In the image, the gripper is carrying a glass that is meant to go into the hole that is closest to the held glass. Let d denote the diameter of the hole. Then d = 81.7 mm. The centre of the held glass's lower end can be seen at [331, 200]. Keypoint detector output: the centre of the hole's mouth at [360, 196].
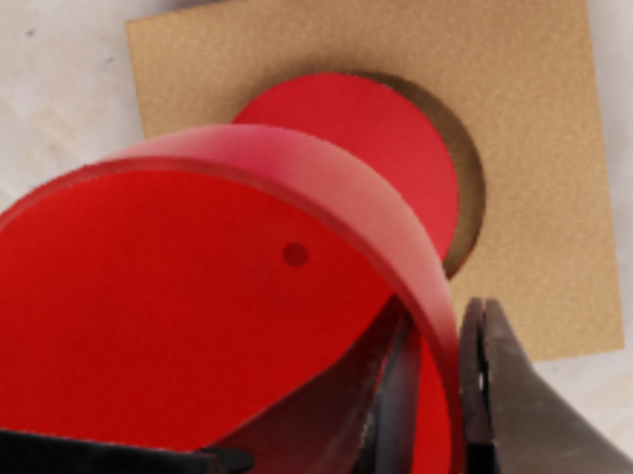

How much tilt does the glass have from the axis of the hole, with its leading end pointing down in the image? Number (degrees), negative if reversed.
0

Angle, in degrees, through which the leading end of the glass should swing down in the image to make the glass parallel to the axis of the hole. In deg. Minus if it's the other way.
0

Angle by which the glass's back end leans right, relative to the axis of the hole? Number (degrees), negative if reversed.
-1

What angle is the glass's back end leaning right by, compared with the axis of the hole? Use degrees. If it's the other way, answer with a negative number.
-1

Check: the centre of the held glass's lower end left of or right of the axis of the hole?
left

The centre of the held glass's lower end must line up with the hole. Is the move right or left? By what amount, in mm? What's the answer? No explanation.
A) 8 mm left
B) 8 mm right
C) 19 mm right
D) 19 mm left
B

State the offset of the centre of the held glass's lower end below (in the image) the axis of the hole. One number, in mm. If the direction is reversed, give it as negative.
-1

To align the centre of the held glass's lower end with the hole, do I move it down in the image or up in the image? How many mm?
down, 1 mm
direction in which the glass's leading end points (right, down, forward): [0.01, -0.22, 0.98]
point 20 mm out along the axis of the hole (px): [353, 209]

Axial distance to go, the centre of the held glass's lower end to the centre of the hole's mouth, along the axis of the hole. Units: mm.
Unclear from nearly end-on: probably 0 to 29 mm. A side view would settle it.
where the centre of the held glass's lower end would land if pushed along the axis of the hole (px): [336, 192]
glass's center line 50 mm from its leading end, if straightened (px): [306, 239]
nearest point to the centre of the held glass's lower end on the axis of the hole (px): [356, 204]
